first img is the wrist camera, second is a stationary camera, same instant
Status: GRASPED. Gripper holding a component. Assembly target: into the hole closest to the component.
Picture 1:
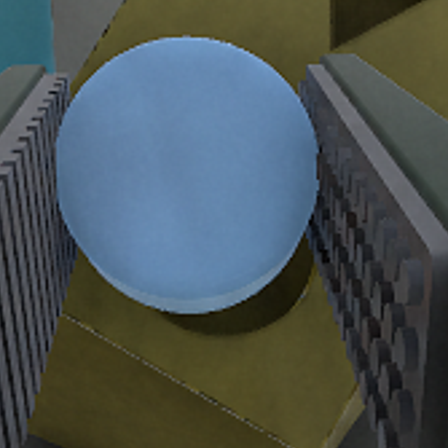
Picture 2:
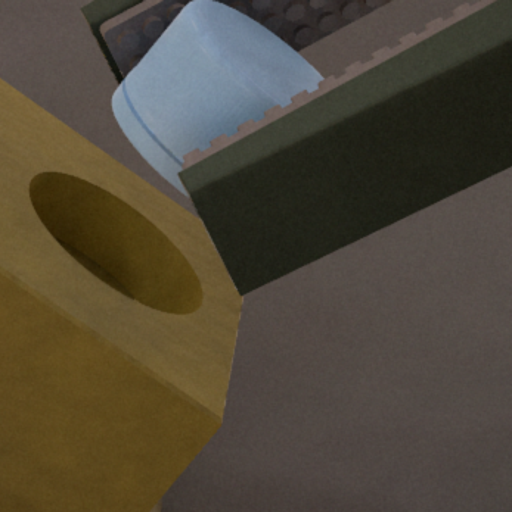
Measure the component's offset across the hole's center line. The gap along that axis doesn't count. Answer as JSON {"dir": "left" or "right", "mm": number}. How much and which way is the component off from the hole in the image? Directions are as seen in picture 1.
{"dir": "left", "mm": 4.8}

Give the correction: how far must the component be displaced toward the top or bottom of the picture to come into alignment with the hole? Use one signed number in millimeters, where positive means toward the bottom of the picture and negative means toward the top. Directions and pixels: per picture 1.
+1.3 mm

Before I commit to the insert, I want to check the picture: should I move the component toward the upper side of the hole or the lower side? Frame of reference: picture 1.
Move it toward the lower side in the picture.
